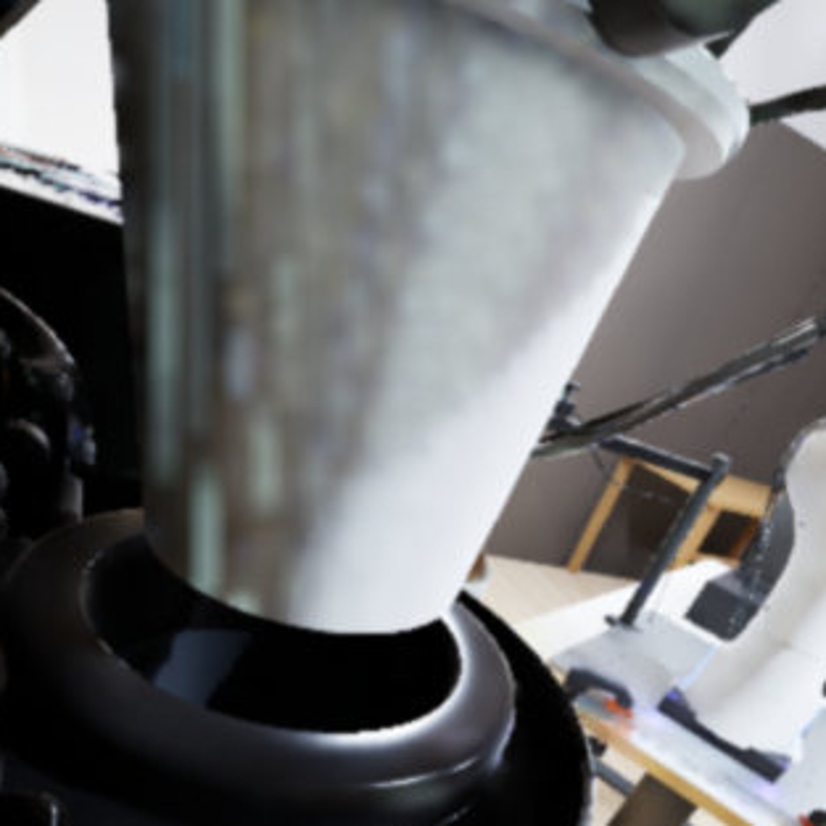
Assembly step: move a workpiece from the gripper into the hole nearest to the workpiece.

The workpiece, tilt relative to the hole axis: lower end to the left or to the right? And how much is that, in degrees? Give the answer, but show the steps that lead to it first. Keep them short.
Lower end at [308, 547]
30 mm back along its center line: [372, 240]
If it were straight, that would be at [385, 244]
The difference has a component of 13.1 px to the left
At about 11.33 px/mm, that's 13.1 / 11.33 = 1.2 mm
Its top leans asin(1.2 / 30) = 2° that way, so its lower end points to the right
So: Right, 2 deg

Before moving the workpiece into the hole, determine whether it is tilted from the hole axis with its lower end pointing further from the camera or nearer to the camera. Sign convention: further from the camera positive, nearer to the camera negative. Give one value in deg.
1

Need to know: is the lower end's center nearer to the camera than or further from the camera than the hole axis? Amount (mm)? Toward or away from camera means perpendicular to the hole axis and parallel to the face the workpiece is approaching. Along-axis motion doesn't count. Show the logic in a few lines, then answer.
Lower end at [308, 547], hole at [285, 610]
Gap along the axis ≈ 9.8 mm
Pushed straight in, it lands at [290, 619]
Its miss has a component of 7.7 px nearer to the camera
Scale that way ≈ 3.8 px/mm
Offset = 7.7 / 3.8 = 2.0 mm
So: Nearer, 2.0 mm

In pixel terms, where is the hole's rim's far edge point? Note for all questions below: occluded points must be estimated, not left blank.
[303, 542]

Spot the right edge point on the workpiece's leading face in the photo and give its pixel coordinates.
[456, 584]

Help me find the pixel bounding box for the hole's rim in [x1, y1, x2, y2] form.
[85, 528, 456, 730]

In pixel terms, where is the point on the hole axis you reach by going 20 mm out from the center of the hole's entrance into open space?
[323, 454]

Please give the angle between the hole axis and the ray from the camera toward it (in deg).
62 deg
